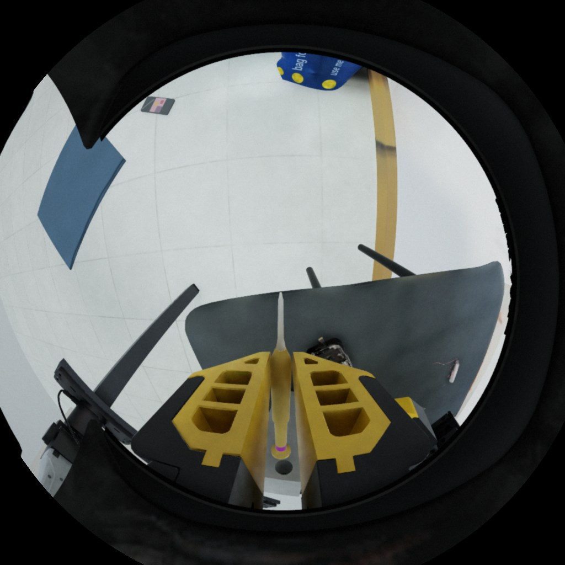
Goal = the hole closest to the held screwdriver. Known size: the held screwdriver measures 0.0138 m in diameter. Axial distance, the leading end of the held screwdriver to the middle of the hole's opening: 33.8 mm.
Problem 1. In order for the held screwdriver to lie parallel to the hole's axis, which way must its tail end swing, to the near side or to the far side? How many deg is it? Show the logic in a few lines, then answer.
If it were straight, the held screwdriver would be seen about 25° from end-on
It's seen about 24° from end-on
Its tail end leans 25 - 24 = 1° to the near side, so its leading end points to the far side
So: 1° to the far side
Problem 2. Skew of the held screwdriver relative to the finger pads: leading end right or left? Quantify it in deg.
1° left
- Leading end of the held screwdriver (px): (280, 451)
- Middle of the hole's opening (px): (283, 467)
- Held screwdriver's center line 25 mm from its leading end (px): (280, 437)
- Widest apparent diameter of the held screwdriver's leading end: 19 px
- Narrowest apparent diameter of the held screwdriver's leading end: 16 px
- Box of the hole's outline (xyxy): [274, 459, 292, 474]
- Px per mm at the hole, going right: 1.2
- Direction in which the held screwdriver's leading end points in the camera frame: [0.00, 0.93, 0.36]
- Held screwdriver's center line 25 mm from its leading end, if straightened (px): (280, 436)
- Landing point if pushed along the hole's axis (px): (281, 467)
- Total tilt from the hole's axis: 1°
